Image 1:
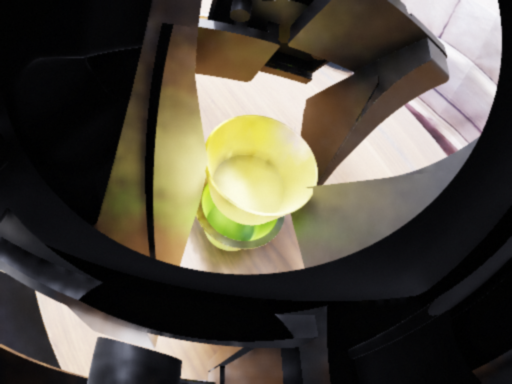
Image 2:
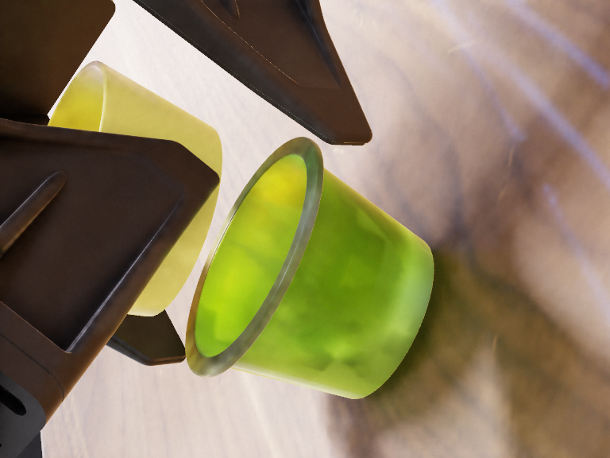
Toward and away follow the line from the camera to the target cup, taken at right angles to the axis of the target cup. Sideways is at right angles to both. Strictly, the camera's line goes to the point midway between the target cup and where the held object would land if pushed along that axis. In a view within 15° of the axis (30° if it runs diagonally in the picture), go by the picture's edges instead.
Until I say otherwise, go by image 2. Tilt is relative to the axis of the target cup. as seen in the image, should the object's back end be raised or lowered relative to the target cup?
it should be raised.
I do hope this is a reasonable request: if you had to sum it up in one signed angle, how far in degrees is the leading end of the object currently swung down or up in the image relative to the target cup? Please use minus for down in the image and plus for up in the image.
+6°
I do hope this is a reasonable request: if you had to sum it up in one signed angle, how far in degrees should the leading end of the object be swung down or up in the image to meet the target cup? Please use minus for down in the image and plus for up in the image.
-6°
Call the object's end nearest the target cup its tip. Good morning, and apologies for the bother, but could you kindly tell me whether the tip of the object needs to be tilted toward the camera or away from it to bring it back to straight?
Toward
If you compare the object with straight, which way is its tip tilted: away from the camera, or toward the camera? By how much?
Away from the camera, 3 degrees
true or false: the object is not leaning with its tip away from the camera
false
